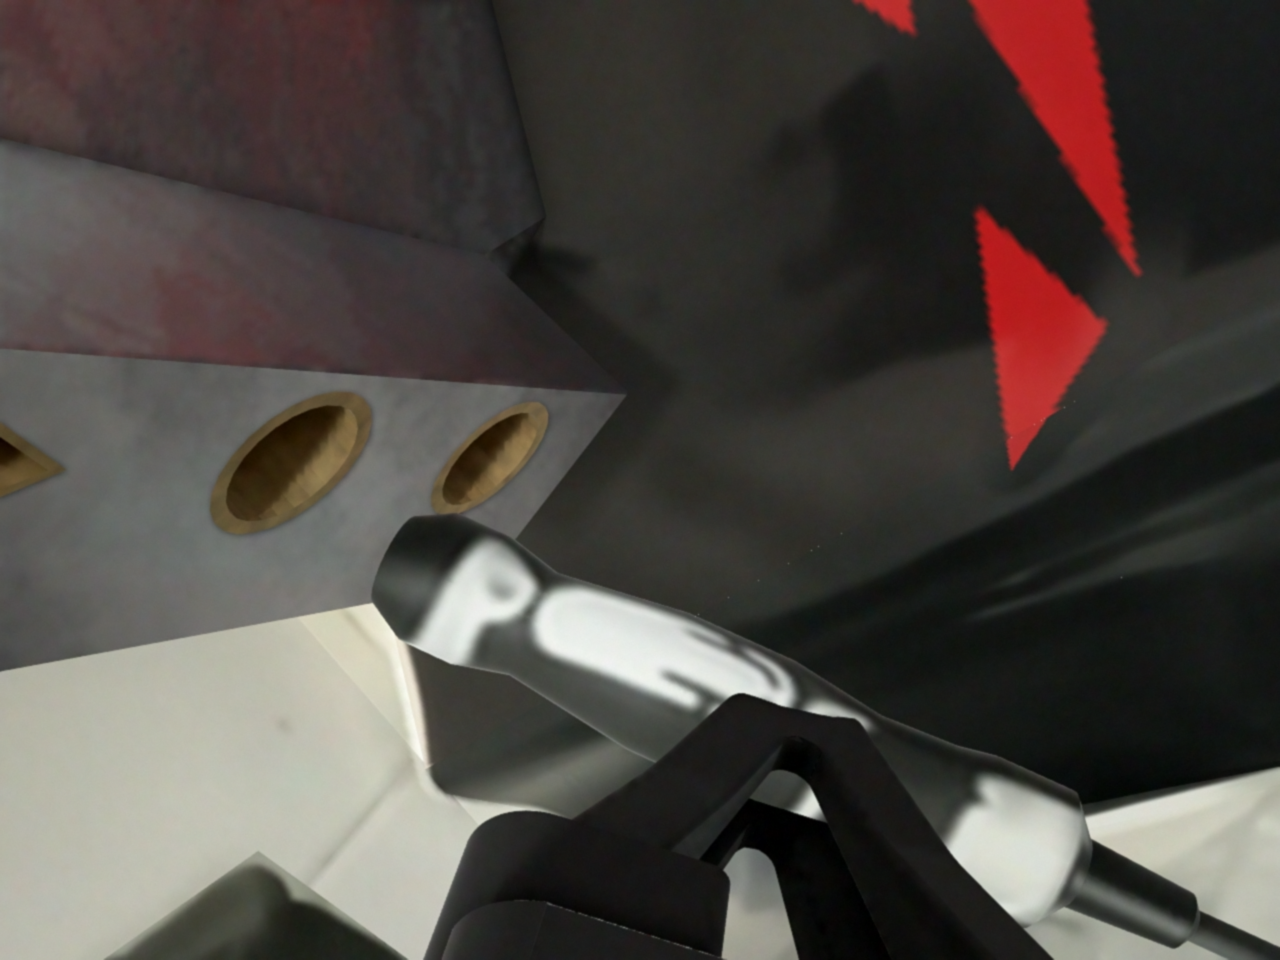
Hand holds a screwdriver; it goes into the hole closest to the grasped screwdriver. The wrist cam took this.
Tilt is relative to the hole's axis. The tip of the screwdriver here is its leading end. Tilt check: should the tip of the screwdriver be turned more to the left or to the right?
right
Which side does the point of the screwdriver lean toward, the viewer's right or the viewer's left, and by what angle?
The viewer's left, 22°
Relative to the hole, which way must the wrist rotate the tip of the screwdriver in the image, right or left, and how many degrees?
Right, 22 degrees
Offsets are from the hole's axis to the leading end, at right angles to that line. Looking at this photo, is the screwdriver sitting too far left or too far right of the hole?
It's sitting too far right.
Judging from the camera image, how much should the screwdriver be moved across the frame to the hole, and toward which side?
1.6 mm toward the left
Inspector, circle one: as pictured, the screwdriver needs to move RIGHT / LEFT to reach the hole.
Left
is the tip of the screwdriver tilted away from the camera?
no
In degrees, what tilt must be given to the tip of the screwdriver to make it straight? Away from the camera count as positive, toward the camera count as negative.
+7°
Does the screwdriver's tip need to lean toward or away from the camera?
It needs to lean away from the camera.
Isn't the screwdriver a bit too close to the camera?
No
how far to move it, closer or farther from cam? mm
closer, 7.5 mm
